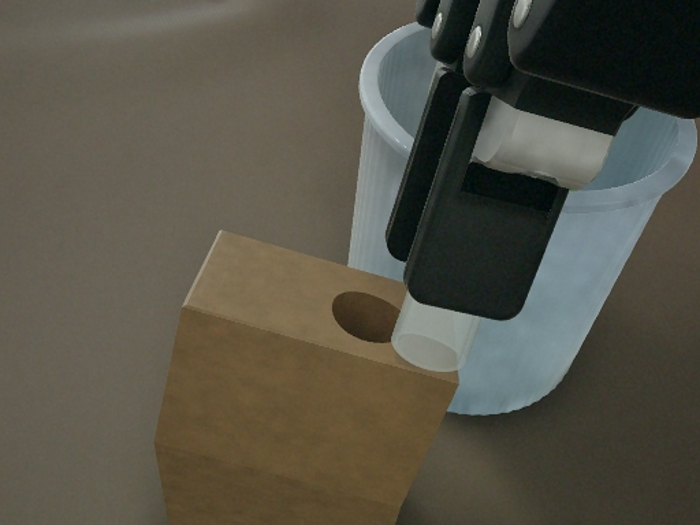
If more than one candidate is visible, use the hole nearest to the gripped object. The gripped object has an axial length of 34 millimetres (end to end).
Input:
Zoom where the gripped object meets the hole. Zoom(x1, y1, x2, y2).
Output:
zoom(220, 190, 540, 510)
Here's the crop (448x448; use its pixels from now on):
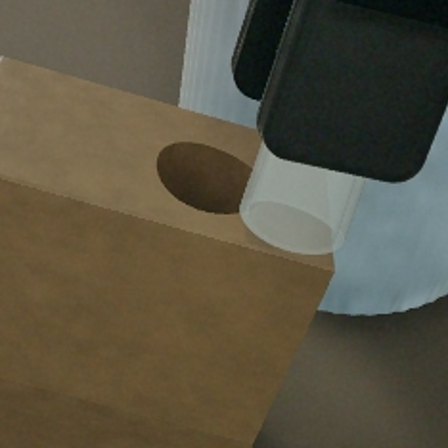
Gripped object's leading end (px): [290, 225]
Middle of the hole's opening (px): [210, 177]
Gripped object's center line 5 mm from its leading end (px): [300, 195]
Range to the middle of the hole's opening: 15.8 cm
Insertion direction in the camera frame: [-0.28, 0.82, 0.50]
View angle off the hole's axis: 57°
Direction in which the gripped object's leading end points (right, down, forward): [-0.26, 0.90, 0.35]
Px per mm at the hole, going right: 6.5
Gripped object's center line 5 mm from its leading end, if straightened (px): [302, 199]
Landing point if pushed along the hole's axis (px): [284, 239]

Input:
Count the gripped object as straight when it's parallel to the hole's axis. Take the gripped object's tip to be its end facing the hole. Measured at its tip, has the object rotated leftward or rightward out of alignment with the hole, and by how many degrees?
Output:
Rightward, 3°

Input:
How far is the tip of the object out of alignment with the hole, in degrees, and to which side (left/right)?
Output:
3 degrees, right

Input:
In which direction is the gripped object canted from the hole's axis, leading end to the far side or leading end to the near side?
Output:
Near side

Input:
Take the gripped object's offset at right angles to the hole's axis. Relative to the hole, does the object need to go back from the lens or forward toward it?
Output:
Back from the lens, 7.7 mm.
